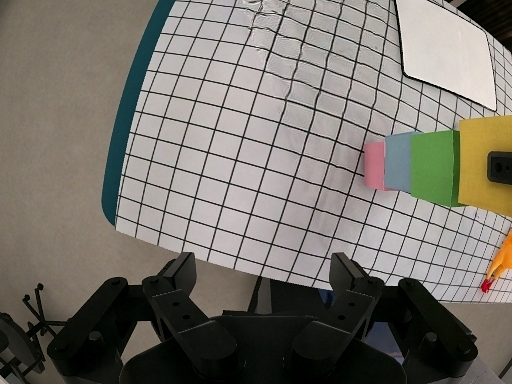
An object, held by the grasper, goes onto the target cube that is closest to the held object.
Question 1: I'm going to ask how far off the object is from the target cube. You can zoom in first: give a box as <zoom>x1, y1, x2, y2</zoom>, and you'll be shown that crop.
<zoom>312, 60, 512, 260</zoom>
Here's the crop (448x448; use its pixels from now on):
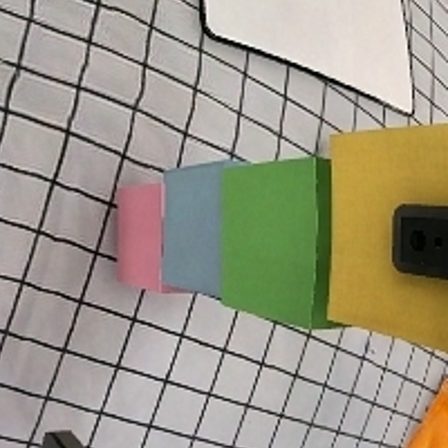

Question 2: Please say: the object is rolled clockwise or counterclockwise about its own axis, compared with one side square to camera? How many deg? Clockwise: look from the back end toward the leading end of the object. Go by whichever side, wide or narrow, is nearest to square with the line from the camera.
1 degree counterclockwise

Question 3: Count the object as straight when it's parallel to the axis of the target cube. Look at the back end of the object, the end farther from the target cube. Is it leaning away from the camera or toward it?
Away

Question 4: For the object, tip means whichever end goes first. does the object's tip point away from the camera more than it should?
no

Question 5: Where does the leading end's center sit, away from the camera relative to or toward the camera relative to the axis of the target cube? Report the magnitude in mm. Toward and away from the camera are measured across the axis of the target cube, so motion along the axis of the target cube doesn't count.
2.6 mm toward
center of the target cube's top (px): [367, 246]
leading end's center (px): [377, 229]
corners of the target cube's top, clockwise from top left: [314, 154], [408, 172], [403, 323], [309, 331]
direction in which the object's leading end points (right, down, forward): [-0.06, -0.15, 0.99]
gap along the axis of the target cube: 7.8 mm
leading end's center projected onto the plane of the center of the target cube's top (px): [364, 229]
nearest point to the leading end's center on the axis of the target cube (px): [379, 247]
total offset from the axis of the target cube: 7.6 mm
